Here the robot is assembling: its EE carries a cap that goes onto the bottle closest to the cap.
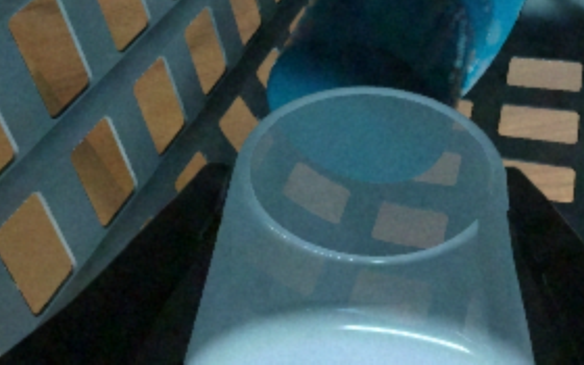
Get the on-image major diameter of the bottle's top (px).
193
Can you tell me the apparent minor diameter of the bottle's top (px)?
132
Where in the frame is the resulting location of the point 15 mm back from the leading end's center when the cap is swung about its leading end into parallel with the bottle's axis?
(329,290)
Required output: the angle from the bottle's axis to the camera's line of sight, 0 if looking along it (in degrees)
48
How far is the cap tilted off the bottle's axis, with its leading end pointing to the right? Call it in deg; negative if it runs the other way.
-14
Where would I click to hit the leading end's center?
(369,182)
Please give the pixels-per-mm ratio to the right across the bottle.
7.5
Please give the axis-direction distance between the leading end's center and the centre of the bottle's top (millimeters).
9.2
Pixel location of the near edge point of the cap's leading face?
(408,87)
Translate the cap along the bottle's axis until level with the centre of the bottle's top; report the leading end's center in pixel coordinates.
(389,129)
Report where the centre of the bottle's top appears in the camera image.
(352,120)
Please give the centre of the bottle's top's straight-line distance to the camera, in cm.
10.2 cm
